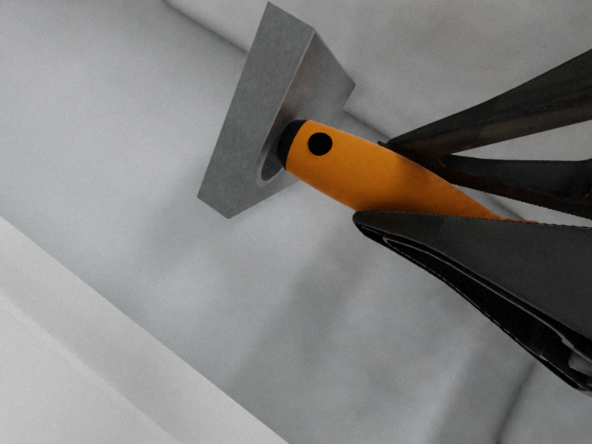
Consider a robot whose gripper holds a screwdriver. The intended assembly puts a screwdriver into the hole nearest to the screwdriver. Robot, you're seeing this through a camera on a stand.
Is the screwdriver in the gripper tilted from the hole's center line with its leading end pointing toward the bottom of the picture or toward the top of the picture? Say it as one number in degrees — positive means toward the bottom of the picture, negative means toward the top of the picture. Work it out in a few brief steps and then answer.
Leading end at (286, 140)
50 mm back along its center line: (399, 194)
If it were straight, that would be at (389, 208)
The difference has a component of 16.9 px toward the top of the picture
At about 2.67 px/mm, that's 16.9 / 2.67 = 6.3 mm
Its tail end leans asin(6.3 / 50) = 7° that way, so its leading end points toward the bottom of the picture
=> 7

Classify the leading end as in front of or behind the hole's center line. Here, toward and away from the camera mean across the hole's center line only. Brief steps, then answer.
Leading end at (286, 140), hole at (280, 153)
Gap along the axis ≈ 1.6 mm
Pushed straight in, it lands at (282, 138)
Its miss has a component of 5.4 px toward the viewer
Scale that way ≈ 0.72 px/mm
Offset = 5.4 / 0.72 = 7.5 mm
=> In front

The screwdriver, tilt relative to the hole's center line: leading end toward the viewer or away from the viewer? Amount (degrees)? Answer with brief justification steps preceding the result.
If it were straight, the screwdriver would be seen about 73° from end-on
It's seen about 71° from end-on
Its tail end leans 73 - 71 = 2° toward the viewer, so its leading end points away from the viewer
=> 2 degrees away

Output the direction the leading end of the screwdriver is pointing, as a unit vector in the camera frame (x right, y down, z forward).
[-0.87, -0.46, 0.16]

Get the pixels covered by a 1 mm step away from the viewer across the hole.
0.7

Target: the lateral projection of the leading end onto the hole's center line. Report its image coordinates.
(283, 155)
